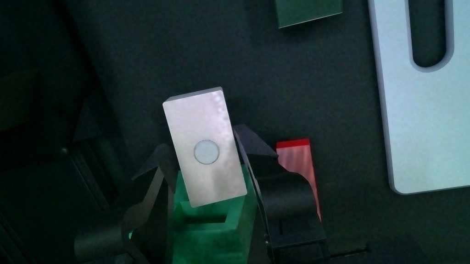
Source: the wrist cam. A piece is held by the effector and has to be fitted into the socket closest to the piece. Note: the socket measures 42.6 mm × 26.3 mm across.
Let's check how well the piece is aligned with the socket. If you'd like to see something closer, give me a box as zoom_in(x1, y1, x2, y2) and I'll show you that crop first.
zoom_in(100, 64, 300, 264)
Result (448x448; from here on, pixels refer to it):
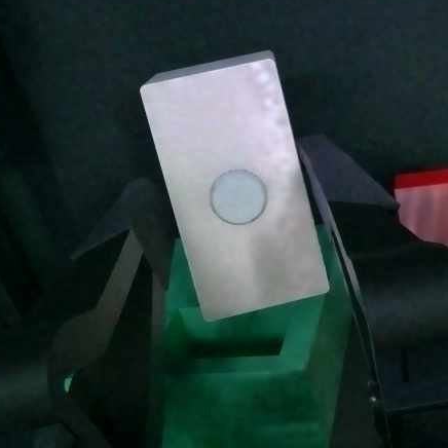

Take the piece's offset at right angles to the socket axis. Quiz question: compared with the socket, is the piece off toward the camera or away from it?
Toward it

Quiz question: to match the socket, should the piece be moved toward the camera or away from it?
Away from it

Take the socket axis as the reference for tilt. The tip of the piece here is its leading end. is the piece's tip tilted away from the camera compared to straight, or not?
no

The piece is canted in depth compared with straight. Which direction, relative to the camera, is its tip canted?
Toward the camera

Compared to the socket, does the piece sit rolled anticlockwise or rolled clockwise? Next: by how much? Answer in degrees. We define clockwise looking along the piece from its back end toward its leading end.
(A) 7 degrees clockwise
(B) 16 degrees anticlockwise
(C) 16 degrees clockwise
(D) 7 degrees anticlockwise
B

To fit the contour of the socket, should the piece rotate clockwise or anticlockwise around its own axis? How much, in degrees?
clockwise, 16 degrees

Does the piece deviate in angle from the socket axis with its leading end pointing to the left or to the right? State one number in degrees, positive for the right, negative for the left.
-2

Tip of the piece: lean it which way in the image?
Right

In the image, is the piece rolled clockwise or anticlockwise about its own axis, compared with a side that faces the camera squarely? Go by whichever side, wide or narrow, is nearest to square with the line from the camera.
clockwise

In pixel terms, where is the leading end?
[266, 291]

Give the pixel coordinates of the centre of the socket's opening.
[224, 329]

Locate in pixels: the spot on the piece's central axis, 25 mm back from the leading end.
[248, 217]

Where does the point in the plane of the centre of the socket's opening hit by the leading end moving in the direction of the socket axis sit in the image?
[274, 322]

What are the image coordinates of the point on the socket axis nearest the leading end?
[215, 299]

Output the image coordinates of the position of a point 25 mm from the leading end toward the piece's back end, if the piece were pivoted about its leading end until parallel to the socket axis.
[247, 220]
